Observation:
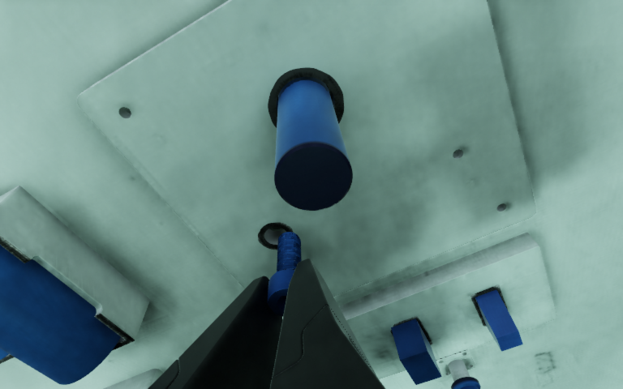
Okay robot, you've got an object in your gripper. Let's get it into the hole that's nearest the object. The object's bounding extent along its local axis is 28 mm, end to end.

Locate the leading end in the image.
[289, 240]

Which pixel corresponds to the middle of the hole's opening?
[276, 236]

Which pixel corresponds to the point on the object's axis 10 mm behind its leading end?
[289, 260]

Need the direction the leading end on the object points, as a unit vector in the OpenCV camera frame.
[-0.04, -0.55, 0.83]

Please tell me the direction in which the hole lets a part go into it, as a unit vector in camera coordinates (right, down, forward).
[-0.06, -0.54, 0.84]

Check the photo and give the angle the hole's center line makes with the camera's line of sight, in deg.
39

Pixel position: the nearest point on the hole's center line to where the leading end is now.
[275, 245]

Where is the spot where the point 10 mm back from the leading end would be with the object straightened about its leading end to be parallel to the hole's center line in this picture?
[289, 260]

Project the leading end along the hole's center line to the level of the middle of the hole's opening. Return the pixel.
[289, 232]

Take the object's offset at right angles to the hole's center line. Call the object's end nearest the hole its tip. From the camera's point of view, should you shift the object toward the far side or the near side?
The far side

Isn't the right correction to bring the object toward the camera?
No

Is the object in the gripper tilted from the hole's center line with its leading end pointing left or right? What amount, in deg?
1 deg right

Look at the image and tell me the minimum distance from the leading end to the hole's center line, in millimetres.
5.1
